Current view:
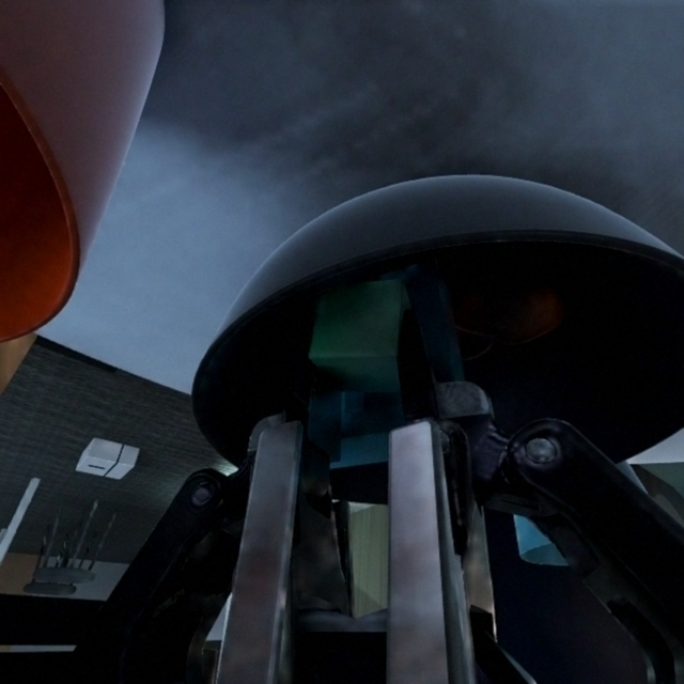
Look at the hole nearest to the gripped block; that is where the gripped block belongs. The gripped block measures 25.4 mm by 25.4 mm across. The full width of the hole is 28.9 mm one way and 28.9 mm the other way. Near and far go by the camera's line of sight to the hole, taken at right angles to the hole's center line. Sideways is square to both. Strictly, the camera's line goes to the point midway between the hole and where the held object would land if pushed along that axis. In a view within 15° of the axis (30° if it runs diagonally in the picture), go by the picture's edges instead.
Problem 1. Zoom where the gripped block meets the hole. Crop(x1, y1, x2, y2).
crop(260, 280, 450, 470)
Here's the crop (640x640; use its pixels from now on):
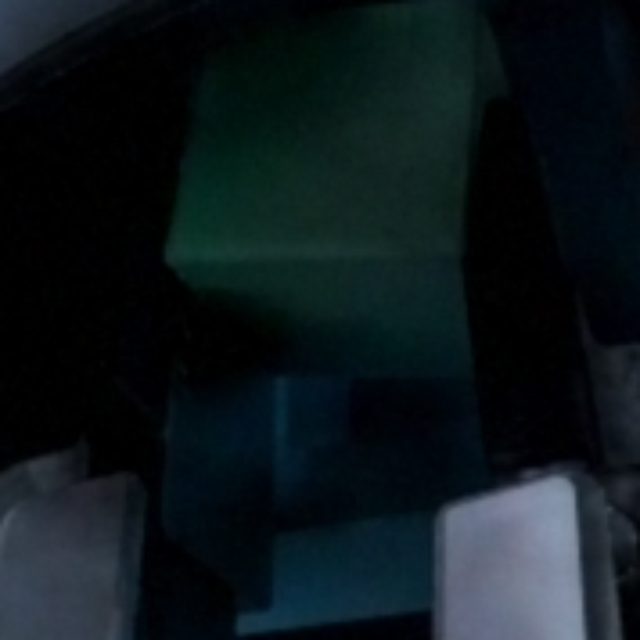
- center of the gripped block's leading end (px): (397, 262)
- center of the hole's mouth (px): (418, 298)
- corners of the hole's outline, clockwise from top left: (295, 218), (545, 152), (571, 398), (285, 452)
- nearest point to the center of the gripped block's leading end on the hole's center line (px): (401, 275)
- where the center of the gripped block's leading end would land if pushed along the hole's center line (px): (414, 286)
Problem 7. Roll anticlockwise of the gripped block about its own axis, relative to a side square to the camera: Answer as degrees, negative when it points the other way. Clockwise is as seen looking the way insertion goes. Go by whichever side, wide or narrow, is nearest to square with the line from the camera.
-30.1
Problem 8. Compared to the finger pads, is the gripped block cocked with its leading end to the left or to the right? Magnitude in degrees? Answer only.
left, 1.1°
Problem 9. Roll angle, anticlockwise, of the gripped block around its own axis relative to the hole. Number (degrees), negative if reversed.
-8.3
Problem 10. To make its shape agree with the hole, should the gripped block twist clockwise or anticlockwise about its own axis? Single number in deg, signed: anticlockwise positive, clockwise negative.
8.3
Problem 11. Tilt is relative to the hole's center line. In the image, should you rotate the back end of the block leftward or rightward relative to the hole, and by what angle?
Leftward, 4.1°
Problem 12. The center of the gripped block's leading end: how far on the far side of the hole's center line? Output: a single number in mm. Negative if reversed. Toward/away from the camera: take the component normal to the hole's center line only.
1.6
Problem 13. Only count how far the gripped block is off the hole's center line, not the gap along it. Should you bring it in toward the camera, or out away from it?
In toward the camera
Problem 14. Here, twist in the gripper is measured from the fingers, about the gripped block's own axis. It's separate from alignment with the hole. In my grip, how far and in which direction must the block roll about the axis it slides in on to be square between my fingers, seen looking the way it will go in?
10.5° counterclockwise
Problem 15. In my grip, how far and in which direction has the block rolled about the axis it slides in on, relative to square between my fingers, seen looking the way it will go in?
10.5° clockwise
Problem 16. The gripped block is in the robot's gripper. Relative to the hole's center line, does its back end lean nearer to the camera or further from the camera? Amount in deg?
nearer, 8.9°
